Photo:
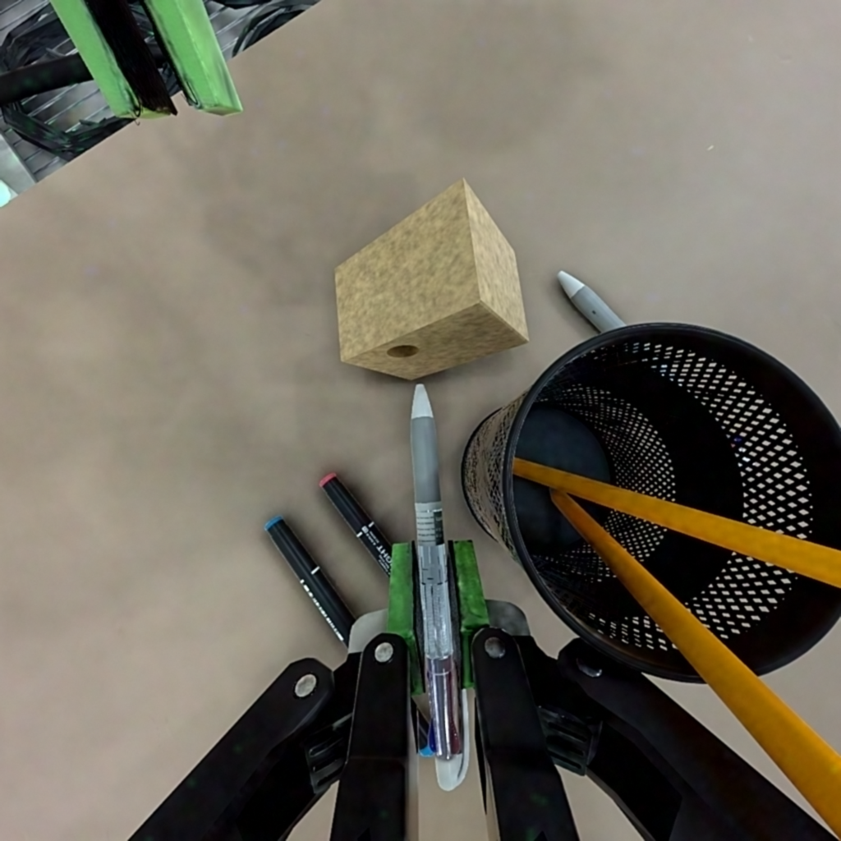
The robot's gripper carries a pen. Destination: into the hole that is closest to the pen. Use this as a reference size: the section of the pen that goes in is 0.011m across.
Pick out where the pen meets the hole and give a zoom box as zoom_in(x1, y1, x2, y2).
zoom_in(330, 300, 490, 460)
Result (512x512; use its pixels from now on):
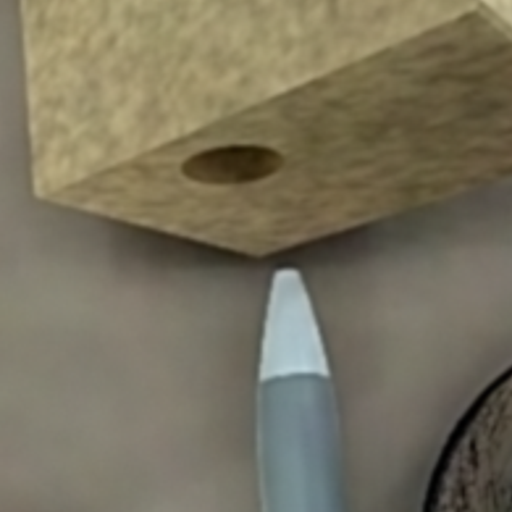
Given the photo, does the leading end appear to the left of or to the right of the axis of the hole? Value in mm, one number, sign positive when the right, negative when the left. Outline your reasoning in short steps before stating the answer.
Leading end at (286, 272), hole at (232, 165)
Gap along the axis ≈ 14.3 mm
Pushed straight in, it lands at (276, 175)
Its miss has a component of 42.3 px to the right
Scale that way ≈ 7.23 px/mm
Offset = 42.3 / 7.23 = 5.9 mm
Answer: 5.9
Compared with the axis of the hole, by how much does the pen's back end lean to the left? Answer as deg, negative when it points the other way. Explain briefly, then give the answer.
Leading end at (286, 272)
20 mm back along its center line: (296, 414)
If it were straight, that would be at (302, 415)
The difference has a component of 5.9 px to the left
At about 7.4 px/mm, that's 5.9 / 7.4 = 0.8 mm
Its back end leans asin(0.8 / 20) = 2° that way, so its leading end points to the right
Answer: 2
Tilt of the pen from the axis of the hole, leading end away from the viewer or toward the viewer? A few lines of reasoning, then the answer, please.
If it were straight, the pen would be seen about 75° from end-on
It's seen about 71° from end-on
Its back end leans 75 - 71 = 4° toward the viewer, so its leading end points away from the viewer
Answer: away
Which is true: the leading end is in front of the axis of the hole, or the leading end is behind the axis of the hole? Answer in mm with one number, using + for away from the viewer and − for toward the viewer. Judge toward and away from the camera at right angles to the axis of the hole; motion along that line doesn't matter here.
5.1
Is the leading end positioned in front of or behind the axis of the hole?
behind
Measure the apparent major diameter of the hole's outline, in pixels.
104 px
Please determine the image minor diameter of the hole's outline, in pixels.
39 px
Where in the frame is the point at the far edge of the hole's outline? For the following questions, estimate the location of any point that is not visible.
(235, 184)
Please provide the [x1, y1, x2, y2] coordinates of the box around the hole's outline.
[180, 144, 284, 184]
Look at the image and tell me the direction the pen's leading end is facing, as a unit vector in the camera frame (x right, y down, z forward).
[-0.06, -0.97, 0.22]
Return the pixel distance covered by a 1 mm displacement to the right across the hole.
7.4
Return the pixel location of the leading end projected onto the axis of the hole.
(243, 267)
